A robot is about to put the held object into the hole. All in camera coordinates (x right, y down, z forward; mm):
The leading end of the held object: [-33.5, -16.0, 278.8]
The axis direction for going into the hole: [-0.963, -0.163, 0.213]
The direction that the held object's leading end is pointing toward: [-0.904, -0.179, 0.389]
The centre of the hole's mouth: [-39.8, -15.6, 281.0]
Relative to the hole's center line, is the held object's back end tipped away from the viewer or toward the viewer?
Toward
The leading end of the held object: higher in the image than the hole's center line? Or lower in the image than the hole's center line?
Higher
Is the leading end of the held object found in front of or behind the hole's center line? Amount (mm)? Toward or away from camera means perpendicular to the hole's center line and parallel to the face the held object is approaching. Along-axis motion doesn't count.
In front, 0.8 mm
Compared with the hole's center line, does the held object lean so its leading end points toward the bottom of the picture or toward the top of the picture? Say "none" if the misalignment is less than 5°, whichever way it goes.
none
